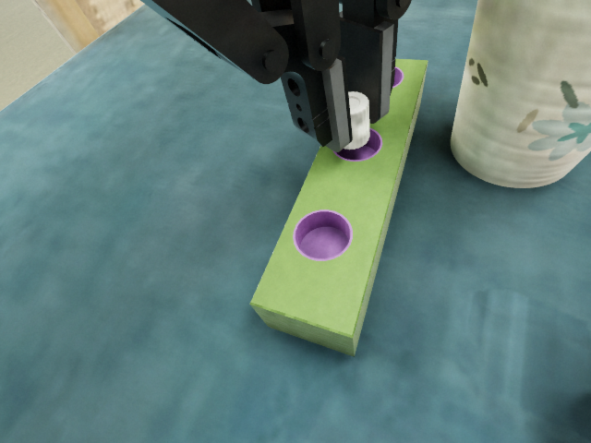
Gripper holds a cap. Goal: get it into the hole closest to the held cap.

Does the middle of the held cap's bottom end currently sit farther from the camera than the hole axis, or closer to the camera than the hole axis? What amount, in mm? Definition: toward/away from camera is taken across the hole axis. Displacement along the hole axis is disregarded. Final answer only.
farther, 0.9 mm
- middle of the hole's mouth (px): (356,143)
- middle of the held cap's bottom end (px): (351,137)
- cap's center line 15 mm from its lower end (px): (350,108)
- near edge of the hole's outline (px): (357,160)
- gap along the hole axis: 2.6 mm
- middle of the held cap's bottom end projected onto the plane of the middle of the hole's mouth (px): (351,141)
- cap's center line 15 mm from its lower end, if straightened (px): (350,108)
